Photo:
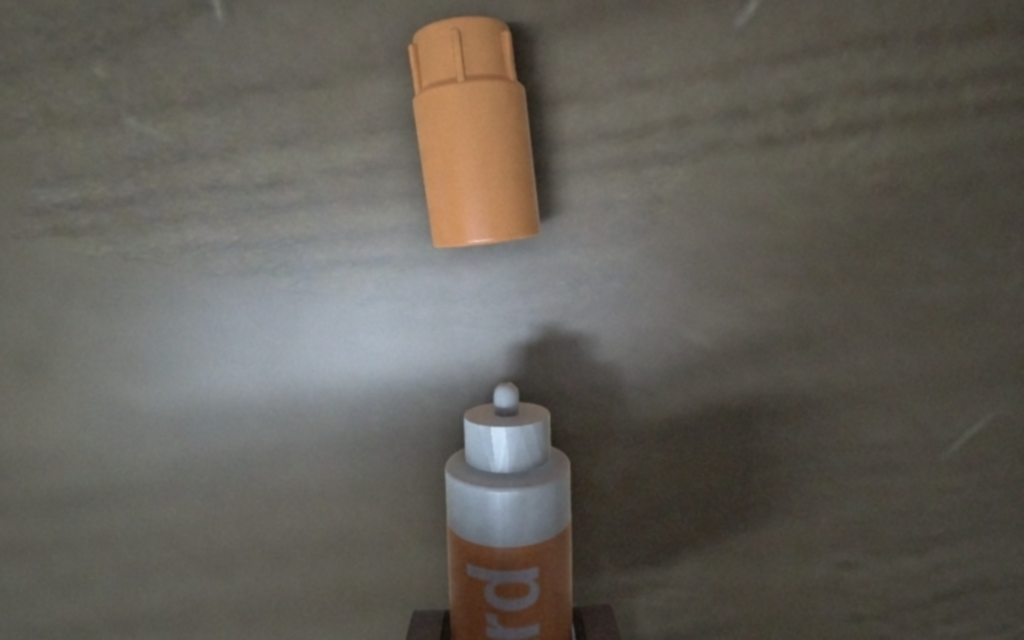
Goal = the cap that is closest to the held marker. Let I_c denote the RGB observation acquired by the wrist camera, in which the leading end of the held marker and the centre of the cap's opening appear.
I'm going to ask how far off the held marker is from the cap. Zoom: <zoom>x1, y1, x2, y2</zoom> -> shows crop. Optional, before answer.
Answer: <zoom>190, 10, 820, 640</zoom>
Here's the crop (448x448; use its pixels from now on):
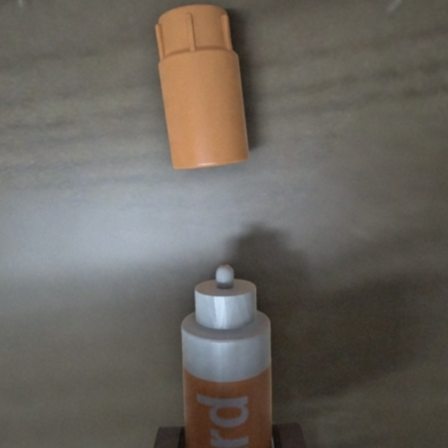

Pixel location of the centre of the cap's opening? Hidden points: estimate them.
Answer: x=211, y=163

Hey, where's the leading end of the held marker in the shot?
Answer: x=224, y=264

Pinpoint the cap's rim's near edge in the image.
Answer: x=211, y=166

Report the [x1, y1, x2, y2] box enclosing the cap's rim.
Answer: [179, 159, 243, 168]

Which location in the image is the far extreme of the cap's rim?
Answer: x=211, y=161

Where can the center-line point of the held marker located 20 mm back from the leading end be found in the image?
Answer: x=227, y=358

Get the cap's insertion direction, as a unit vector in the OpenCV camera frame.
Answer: [-0.12, -0.97, -0.23]

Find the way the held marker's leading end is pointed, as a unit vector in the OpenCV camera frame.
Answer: [-0.02, -0.99, -0.10]

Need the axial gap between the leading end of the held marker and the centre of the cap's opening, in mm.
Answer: 20

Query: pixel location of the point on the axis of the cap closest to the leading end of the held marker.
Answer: x=222, y=251

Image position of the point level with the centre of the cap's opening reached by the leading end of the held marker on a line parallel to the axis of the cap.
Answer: x=212, y=166

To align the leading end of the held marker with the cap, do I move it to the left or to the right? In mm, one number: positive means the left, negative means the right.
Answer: 0

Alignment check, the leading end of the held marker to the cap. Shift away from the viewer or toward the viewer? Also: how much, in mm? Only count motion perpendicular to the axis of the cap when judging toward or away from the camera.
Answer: Can't tell exactly from this view: somewhere between 1 mm away and 15 mm away. I'd look again from closer, or from another side.

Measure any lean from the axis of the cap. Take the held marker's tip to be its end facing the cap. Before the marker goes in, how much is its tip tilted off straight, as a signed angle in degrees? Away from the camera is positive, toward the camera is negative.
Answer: +8°

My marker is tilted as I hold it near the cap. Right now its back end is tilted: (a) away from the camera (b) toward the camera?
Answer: b
